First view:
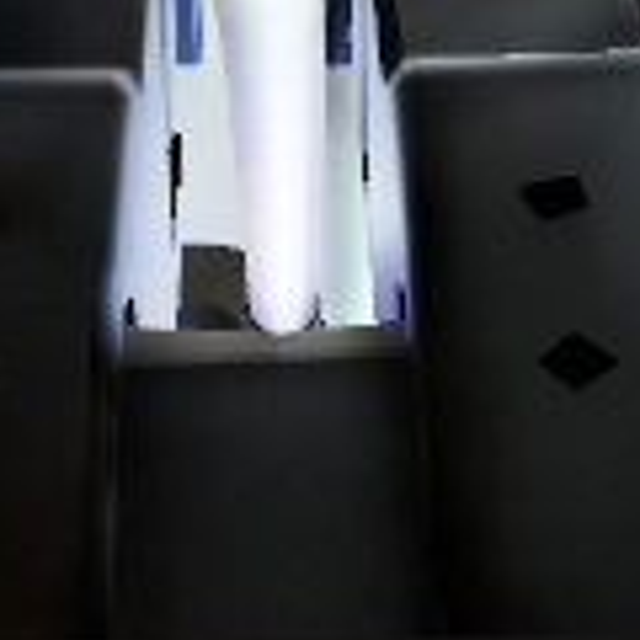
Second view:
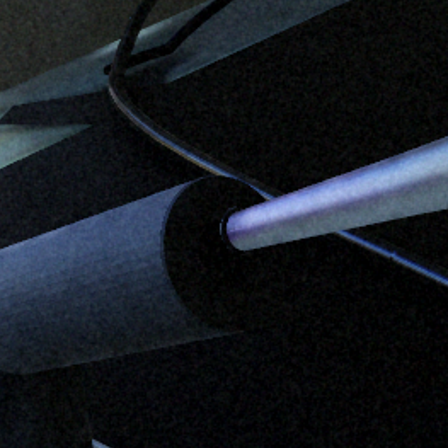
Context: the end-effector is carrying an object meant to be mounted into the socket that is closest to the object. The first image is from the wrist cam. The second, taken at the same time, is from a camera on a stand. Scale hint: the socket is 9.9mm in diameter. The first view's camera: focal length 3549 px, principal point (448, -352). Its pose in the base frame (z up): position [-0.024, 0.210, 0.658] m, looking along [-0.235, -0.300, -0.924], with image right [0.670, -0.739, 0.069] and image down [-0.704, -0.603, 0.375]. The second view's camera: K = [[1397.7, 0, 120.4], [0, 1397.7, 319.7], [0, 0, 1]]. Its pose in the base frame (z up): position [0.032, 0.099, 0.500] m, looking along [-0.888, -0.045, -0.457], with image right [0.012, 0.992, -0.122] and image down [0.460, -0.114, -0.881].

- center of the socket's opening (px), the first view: (194, 357)
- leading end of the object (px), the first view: (283, 312)
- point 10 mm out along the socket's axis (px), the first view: (194, 288)
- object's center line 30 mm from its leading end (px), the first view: (275, 74)
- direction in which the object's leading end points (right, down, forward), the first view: [-0.02, 0.69, 0.72]
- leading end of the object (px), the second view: (237, 231)
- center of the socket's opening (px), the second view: (228, 253)
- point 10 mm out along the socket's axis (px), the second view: (274, 240)
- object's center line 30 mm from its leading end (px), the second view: (412, 183)
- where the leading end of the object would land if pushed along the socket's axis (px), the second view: (183, 247)
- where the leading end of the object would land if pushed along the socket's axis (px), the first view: (281, 394)
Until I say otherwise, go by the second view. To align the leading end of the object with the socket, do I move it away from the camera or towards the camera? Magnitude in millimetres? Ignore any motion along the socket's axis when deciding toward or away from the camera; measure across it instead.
away, 7.2 mm
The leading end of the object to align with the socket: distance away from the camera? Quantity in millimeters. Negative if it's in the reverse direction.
7.2
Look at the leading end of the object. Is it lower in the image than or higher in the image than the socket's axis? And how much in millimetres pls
higher, 2.4 mm
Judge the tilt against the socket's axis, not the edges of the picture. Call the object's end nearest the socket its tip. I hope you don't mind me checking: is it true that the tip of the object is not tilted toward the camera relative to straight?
No
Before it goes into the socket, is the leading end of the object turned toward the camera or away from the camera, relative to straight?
toward
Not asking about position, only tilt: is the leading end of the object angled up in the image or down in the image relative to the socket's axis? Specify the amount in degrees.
up, 1°
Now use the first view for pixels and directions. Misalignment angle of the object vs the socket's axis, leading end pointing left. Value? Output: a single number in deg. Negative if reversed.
-2
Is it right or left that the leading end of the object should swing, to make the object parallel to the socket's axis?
left
